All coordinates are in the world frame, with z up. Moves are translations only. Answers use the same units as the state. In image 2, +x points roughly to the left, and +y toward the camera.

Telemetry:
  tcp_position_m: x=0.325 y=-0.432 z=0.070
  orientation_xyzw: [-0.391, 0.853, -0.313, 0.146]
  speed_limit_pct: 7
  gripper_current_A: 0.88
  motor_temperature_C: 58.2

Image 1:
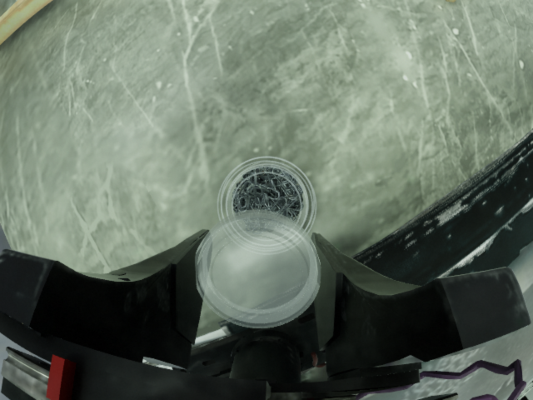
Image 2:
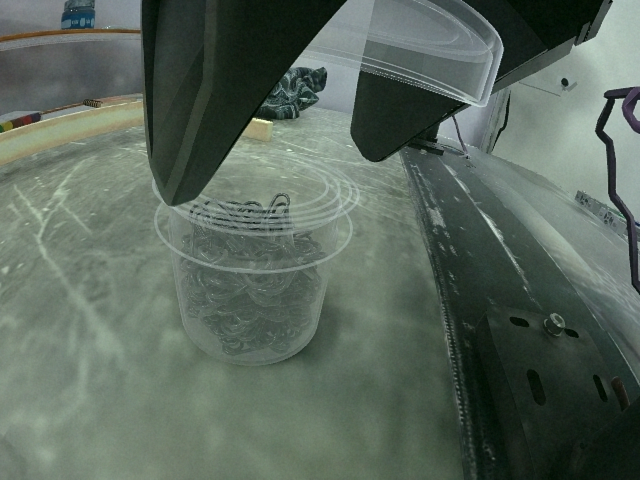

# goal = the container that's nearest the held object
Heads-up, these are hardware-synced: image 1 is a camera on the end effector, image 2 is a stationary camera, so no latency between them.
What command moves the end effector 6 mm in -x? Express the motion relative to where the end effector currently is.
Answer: x=-0.006 y=0.000 z=0.000
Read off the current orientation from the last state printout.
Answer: [-0.391, 0.853, -0.313, 0.146]
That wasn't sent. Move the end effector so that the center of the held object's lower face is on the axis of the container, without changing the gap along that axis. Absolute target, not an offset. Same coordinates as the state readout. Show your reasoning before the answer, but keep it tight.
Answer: Now at x=0.325 y=-0.432 z=0.070
Move by x=0.016 y=-0.018 z=0.000
x: 0.325 + 0.016 = 0.341
y: -0.432 - 0.018 = -0.450
z: 0.070 + 0.000 = 0.070
=> x=0.341 y=-0.450 z=0.070
